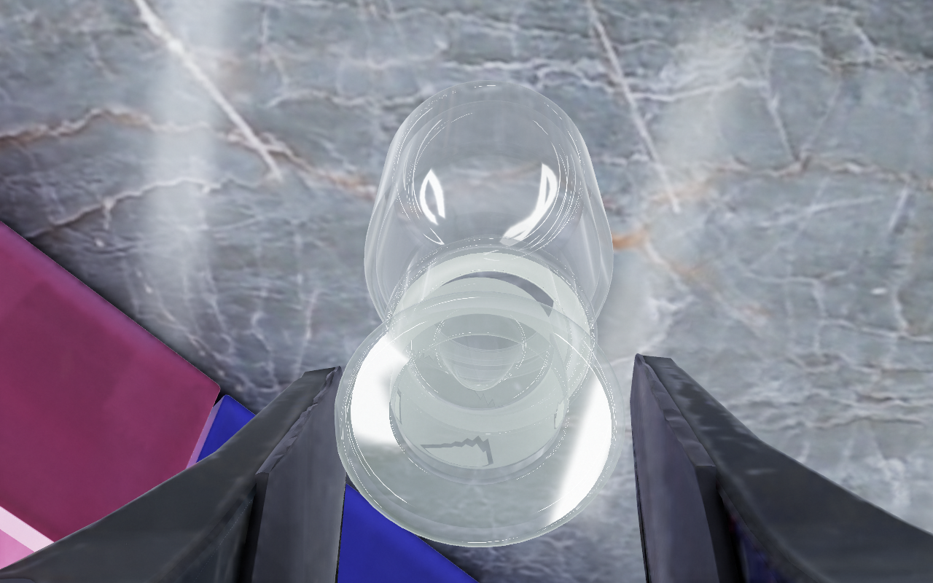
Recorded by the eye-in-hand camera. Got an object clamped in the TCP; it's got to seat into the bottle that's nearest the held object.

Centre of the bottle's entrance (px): (489, 345)
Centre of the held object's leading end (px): (479, 345)
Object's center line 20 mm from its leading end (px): (479, 417)
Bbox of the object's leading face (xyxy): [403, 276, 554, 411]
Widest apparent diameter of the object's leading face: 152 px
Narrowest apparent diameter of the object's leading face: 134 px
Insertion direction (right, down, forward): [0.01, -0.42, 0.91]
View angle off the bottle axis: 27.5°
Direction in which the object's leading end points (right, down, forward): [0.01, -0.43, 0.91]
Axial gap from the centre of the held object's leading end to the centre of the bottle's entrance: 8 mm
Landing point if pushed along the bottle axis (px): (479, 320)
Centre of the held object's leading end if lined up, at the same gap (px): (489, 371)

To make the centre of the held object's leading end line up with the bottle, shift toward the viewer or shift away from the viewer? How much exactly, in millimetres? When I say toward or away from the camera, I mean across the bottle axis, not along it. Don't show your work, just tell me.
Away, 4 mm

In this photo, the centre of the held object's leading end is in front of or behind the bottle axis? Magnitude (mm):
In front, 4 mm
